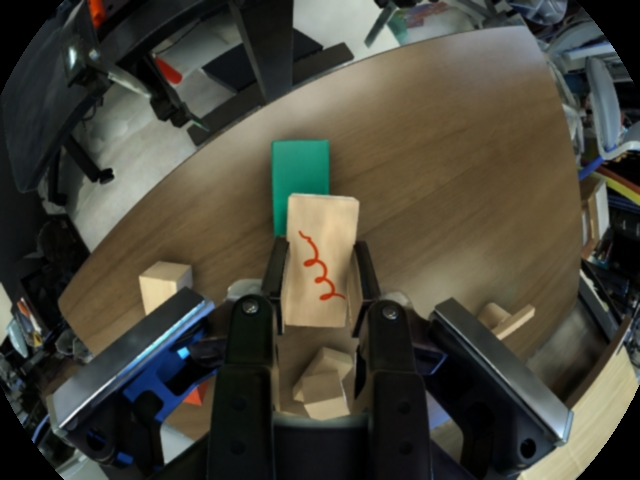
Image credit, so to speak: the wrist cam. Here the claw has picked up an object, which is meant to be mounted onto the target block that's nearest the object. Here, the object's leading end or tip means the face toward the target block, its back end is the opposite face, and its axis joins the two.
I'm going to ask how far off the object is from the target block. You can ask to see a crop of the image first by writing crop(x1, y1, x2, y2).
crop(160, 90, 490, 420)
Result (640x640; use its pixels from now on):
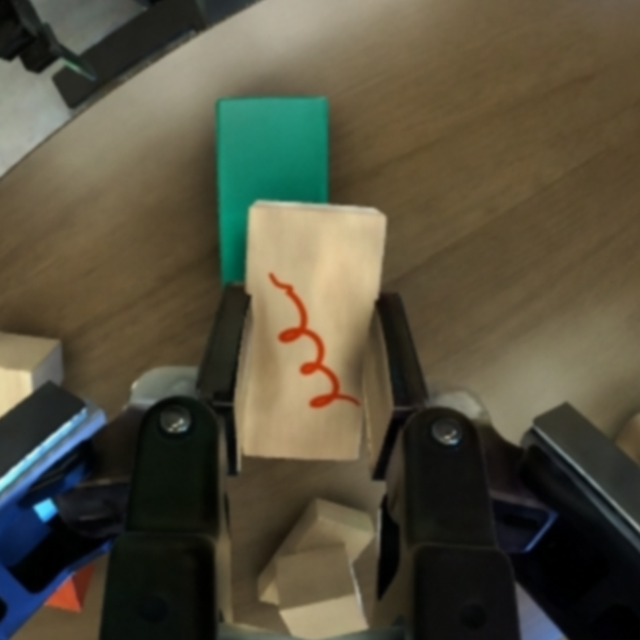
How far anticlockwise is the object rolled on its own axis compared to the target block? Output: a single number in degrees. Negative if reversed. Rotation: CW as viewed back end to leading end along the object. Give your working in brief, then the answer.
Across its leading end, its midline runs from [249, 321] to [363, 327]
Matched to the target block, that would run from [249, 325] to [364, 324]
So it's rolled about 4° clockwise
=> -4
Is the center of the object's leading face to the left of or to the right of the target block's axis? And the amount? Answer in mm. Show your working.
Leading end at [307, 324], target block at [273, 206]
Gap along the axis ≈ 16.5 mm
Pushed straight on, it lands at [300, 305]
Its miss has a component of 25.9 px to the right
Scale that way ≈ 3.65 px/mm
Offset = 25.9 / 3.65 = 7.1 mm
=> 7.1 mm right
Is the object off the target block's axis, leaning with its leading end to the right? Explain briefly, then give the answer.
Leading end at [307, 324]
10 mm back along its center line: [307, 339]
If it were straight, that would be at [311, 339]
The difference has a component of 4.1 px to the left
At about 4.35 px/mm, that's 4.1 / 4.35 = 0.9 mm
Its back end leans asin(0.9 / 10) = 5° that way, so its leading end points to the right
=> Yes
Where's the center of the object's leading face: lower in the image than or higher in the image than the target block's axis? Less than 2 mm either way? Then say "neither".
Lower
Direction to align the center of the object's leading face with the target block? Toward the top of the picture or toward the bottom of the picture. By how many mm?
27.8 mm up
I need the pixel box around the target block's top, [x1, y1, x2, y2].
[214, 95, 329, 315]
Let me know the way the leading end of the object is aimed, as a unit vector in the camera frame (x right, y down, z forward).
[-0.02, -0.27, 0.96]
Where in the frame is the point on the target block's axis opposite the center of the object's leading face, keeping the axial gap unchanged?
[276, 213]
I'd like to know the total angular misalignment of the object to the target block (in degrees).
5
